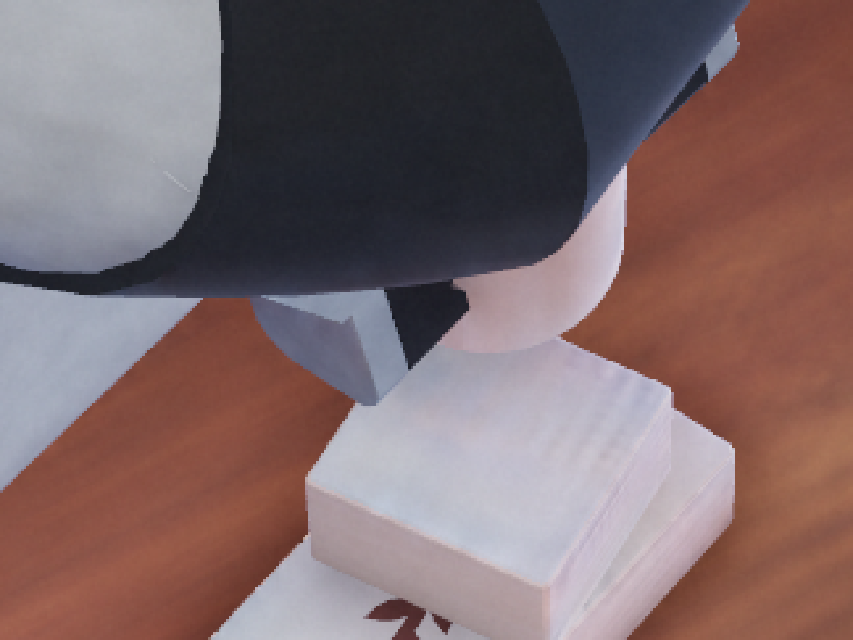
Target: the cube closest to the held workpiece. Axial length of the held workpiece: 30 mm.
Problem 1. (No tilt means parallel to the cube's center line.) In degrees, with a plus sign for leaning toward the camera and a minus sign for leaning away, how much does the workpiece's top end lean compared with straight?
+7°
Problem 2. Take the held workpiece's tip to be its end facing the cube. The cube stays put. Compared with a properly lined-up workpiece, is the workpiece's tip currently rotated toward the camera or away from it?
The tip is rotated 7° away from the camera.
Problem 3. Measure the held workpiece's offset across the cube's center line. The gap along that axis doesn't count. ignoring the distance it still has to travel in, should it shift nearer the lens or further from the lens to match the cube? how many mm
nearer the lens, 15.8 mm
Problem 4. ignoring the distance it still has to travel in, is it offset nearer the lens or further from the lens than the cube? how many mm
further from the lens, 15.8 mm
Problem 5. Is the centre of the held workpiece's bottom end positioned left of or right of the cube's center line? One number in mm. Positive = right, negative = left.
+0.4
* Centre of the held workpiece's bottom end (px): [488, 235]
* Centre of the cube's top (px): [489, 433]
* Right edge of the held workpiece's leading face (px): [623, 232]
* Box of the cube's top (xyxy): [300, 280, 677, 590]
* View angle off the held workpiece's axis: 29 degrees
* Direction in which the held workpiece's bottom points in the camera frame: [0.01, 0.46, 0.89]
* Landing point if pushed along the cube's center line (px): [490, 313]
